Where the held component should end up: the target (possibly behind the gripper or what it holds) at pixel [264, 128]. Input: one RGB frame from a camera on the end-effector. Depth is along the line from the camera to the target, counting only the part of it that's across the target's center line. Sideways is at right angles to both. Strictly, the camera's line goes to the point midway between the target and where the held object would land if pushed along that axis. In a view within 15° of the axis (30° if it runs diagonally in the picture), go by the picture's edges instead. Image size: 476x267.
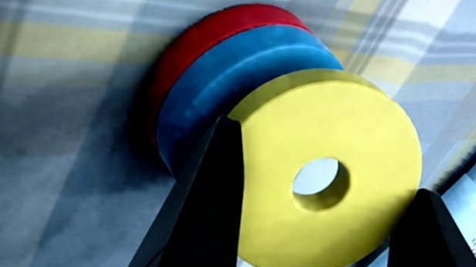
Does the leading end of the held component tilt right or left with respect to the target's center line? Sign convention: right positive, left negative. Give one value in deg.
3
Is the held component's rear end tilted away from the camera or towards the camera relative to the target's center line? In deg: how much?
26 deg towards
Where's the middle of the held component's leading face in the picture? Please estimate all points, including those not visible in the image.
(309, 167)
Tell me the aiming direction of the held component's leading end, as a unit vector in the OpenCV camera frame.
[-0.31, -0.41, 0.86]
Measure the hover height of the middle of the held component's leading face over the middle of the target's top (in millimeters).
14.8
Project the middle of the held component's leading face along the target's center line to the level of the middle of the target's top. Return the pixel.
(274, 122)
